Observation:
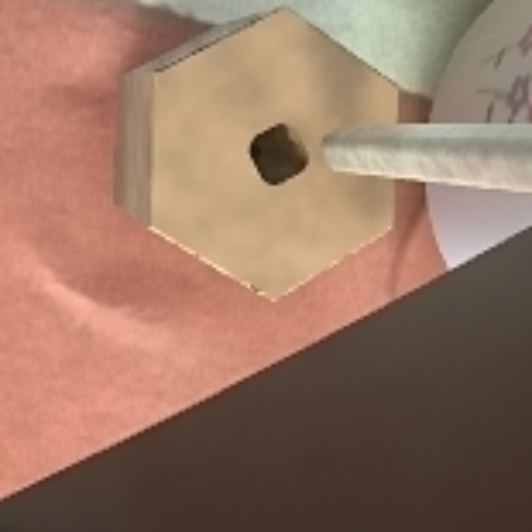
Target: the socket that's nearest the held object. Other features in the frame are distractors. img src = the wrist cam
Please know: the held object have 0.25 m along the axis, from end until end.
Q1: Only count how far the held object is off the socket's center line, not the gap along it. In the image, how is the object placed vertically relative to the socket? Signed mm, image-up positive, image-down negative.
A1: +3 mm

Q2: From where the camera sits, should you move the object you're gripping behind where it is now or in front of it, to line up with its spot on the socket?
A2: In front

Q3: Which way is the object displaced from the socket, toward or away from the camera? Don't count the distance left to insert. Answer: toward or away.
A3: away

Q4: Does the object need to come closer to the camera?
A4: Yes.
